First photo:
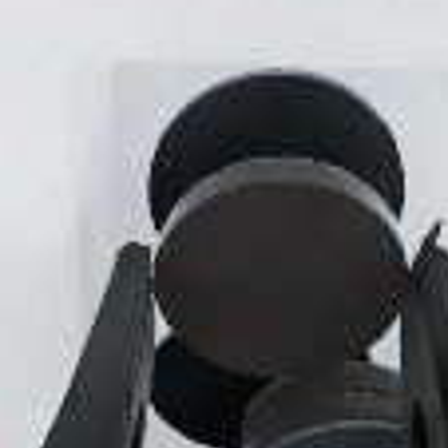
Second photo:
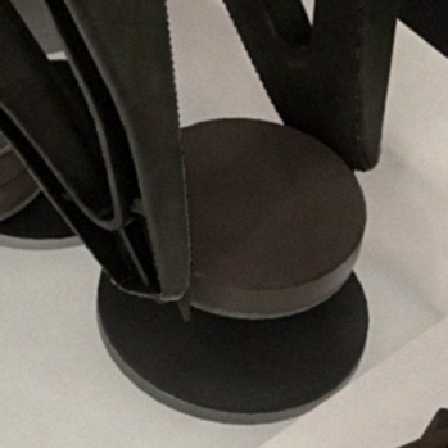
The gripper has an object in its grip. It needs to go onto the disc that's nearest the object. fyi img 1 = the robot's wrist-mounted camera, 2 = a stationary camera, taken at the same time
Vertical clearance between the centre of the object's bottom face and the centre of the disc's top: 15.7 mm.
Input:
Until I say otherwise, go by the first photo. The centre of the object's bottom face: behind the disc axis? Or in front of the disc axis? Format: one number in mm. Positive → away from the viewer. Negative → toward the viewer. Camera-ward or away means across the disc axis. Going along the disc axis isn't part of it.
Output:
0
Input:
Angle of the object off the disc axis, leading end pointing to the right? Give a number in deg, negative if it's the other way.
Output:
1
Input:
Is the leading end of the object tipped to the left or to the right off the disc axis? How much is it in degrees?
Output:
1° right
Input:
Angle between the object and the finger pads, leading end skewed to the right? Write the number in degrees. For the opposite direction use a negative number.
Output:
0
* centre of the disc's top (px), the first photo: (278, 197)
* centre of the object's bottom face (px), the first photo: (280, 258)
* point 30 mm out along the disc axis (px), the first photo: (282, 322)
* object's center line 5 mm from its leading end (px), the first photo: (280, 279)
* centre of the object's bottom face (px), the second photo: (243, 232)
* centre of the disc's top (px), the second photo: (232, 303)
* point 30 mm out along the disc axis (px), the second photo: (254, 165)
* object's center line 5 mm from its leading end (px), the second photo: (247, 209)
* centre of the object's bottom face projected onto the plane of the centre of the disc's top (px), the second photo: (232, 303)
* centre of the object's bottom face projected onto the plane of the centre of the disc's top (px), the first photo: (278, 198)
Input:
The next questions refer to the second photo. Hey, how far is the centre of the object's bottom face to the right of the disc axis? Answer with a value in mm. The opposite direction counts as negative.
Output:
0
